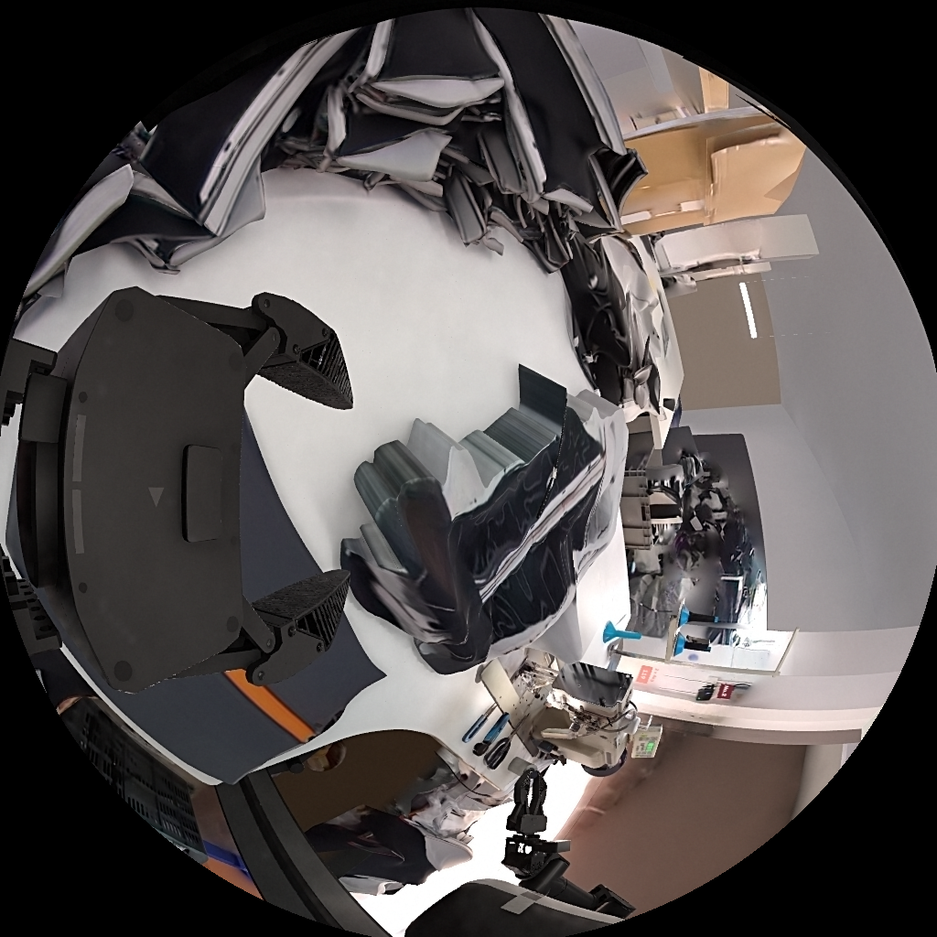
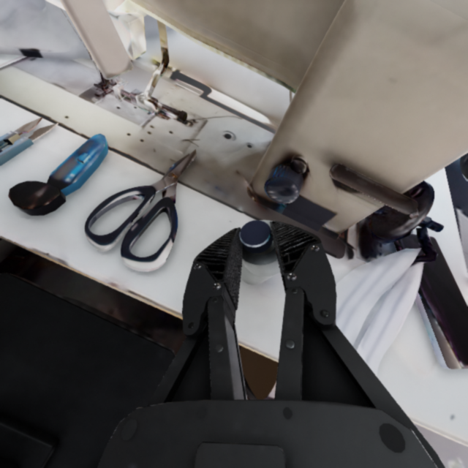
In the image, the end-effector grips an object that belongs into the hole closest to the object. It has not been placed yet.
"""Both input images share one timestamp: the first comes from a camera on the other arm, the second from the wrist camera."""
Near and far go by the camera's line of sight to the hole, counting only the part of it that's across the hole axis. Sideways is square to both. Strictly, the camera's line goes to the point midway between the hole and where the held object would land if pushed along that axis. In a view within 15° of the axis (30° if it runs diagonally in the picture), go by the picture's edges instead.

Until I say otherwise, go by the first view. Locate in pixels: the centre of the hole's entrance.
[530, 772]
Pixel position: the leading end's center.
[530, 773]
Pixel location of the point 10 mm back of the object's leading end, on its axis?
[533, 774]
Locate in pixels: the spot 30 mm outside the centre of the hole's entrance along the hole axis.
[537, 775]
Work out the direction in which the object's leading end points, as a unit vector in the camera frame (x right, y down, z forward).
[-0.44, 0.41, 0.80]
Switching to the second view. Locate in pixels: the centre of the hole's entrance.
[261, 241]
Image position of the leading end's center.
[257, 240]
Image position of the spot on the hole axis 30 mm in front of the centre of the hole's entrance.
[255, 221]
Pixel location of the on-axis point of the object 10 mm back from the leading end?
[255, 234]
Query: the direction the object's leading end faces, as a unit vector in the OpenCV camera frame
[0.25, 0.51, 0.82]
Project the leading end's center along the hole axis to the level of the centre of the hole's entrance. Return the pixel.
[258, 244]
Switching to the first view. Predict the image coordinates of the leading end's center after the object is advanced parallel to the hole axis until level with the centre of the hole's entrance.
[529, 772]
